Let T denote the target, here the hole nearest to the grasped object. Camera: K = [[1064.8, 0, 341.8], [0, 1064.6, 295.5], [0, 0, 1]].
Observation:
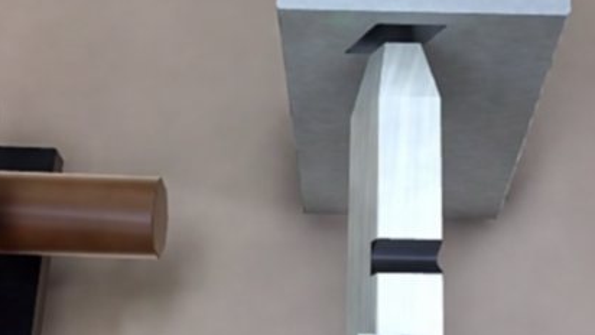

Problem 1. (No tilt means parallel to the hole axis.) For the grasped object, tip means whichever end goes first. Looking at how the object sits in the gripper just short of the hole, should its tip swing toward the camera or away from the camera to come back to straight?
Its tip should swing 3.2° toward the camera.
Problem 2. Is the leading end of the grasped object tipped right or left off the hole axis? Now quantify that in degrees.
Left, 0.8°
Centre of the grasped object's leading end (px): (395, 48)
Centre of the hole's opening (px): (394, 39)
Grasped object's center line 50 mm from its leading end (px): (393, 317)
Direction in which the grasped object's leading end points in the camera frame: [0.02, -0.94, 0.34]
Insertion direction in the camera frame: [0.03, -0.96, 0.29]
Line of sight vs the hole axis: 59.5°
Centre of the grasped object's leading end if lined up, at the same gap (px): (394, 44)
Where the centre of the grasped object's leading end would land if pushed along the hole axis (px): (395, 44)
